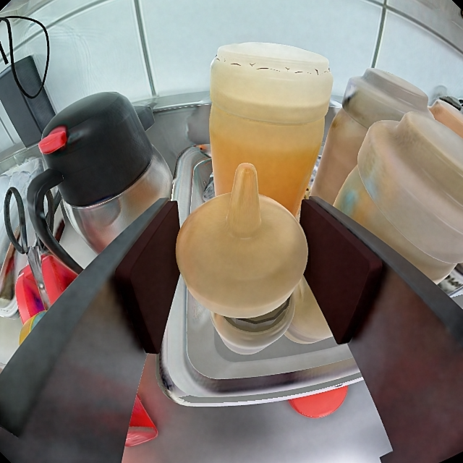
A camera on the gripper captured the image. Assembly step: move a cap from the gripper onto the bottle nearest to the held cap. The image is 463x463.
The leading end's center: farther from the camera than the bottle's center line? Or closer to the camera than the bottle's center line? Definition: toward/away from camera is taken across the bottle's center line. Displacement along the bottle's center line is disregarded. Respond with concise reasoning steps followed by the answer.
Leading end at (241, 261), bottle at (255, 287)
Gap along the axis ≈ 32.2 mm
Pushed straight on, it lands at (240, 291)
Its miss has a component of 5.1 px closer to the camera
Scale that way ≈ 1.9 px/mm
Offset = 5.1 / 1.9 = 2.7 mm
Answer: closer
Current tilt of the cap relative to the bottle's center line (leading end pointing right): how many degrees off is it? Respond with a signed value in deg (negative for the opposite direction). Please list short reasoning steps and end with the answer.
Leading end at (241, 261)
30 mm back along its center line: (244, 202)
If it were straight, that would be at (241, 206)
The difference has a component of 2.2 px right
At about 4.04 px/mm, that's 2.2 / 4.04 = 0.5 mm
Its tail end leans asin(0.5 / 30) = 1° that way, so its leading end points left
Answer: -1
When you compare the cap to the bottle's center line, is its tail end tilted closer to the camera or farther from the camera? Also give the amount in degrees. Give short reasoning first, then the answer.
Leading end at (241, 261)
30 mm back along its center line: (244, 202)
If it were straight, that would be at (241, 206)
The difference has a component of 3.9 px farther from the camera
At about 3.02 px/mm, that's 3.9 / 3.02 = 1.3 mm
Its tail end leans asin(1.3 / 30) = 2° that way, so its leading end points closer to the camera
Answer: farther, 2°
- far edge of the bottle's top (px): (258, 255)
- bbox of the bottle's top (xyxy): [218, 255, 291, 323]
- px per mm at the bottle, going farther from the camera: 1.9
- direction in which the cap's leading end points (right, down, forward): [0.01, 0.60, 0.80]
